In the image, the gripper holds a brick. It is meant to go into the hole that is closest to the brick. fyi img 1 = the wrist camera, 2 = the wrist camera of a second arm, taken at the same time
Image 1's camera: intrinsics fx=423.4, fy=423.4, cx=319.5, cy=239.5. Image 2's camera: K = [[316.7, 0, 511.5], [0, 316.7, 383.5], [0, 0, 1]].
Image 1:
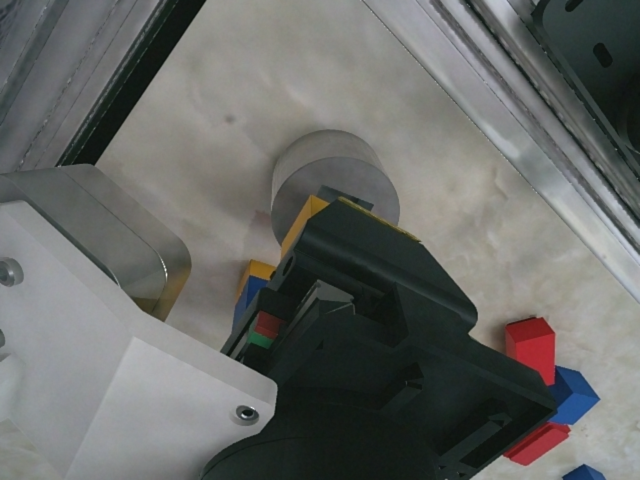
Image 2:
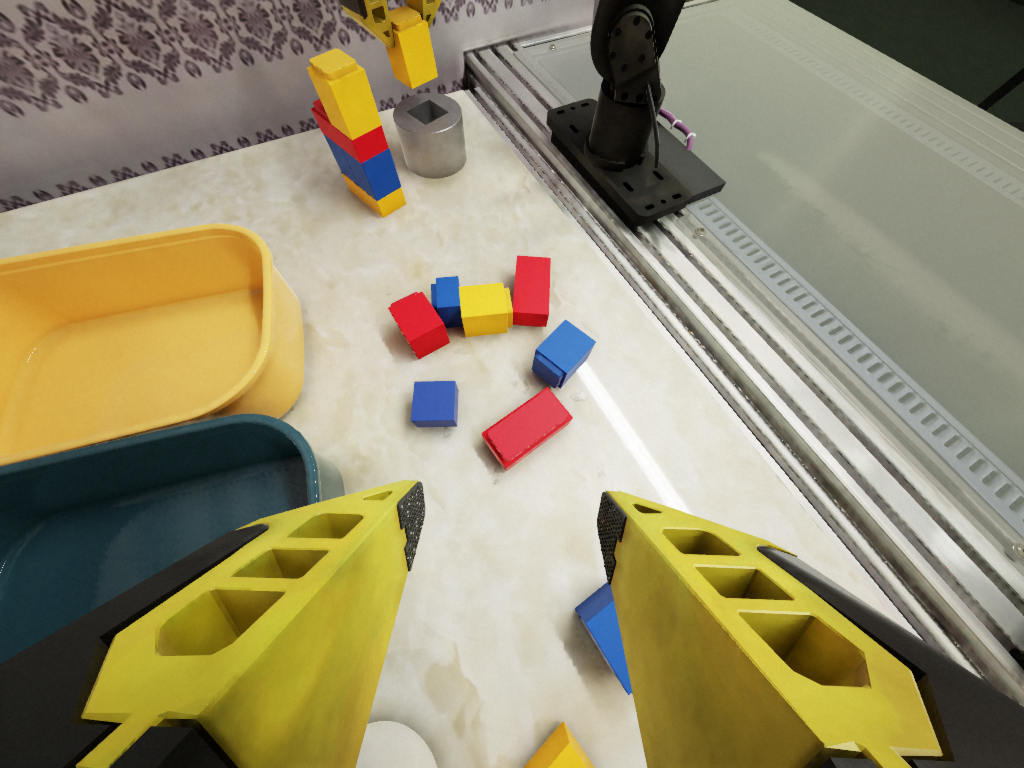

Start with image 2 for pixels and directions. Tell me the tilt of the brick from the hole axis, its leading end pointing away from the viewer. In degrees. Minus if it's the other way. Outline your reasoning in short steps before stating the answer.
If it were straight, the brick would be seen about 67° from end-on
It's seen about 68° from end-on
Its rear end leans 68 - 67 = 1° away from the viewer, so its leading end points toward the viewer
=> -1
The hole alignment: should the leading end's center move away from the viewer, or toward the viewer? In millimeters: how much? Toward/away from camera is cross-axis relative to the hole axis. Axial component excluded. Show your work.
Image 2: leading end at [416, 77], hole at [427, 112]
Image 1: leading end at [323, 232], hole at [336, 218]
Let g be the gap along the axis, d the offset away from image 2's camera, and s the offset to the right in image 2
s ≈ -4.4 mm
In image 2 it looks 27.2 mm out along the axis: 0.89 g + 0.45 d = 27.2
In image 1 it looks 5.6 mm out along the axis: 0.49 g - 0.82 d - 0.3 s = 5.6
Solving: g = 25.5 mm, d = 10.0 mm
=> 10.0 mm toward
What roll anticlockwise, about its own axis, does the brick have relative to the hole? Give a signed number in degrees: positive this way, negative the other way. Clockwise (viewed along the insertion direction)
-4
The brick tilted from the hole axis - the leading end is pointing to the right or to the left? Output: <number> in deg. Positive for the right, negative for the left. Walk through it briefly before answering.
Leading end at [416, 77]
30 mm back along its center line: [406, 35]
If it were straight, that would be at [407, 35]
The difference has a component of 1.8 px to the left
At about 1.1 px/mm, that's 1.8 / 1.1 = 1.6 mm
Its rear end leans asin(1.6 / 30) = 3° that way, so its leading end points to the right
=> 3
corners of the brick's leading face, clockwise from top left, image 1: [311, 194], [367, 221], [335, 267], [281, 243]
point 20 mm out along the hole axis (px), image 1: [340, 236]
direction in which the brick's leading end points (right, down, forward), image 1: [-0.02, -0.53, 0.85]
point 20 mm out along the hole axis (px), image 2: [423, 88]
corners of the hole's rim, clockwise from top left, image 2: [405, 111], [429, 99], [448, 112], [425, 125]
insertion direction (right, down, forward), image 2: [-0.02, 0.38, 0.92]
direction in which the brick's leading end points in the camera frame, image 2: [0.04, 0.39, 0.92]
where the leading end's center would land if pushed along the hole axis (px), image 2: [422, 106]
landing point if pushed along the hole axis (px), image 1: [320, 209]
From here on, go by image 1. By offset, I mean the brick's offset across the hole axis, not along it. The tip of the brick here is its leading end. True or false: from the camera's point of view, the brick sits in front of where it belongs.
True
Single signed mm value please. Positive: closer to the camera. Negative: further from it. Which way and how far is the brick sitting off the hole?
7.7
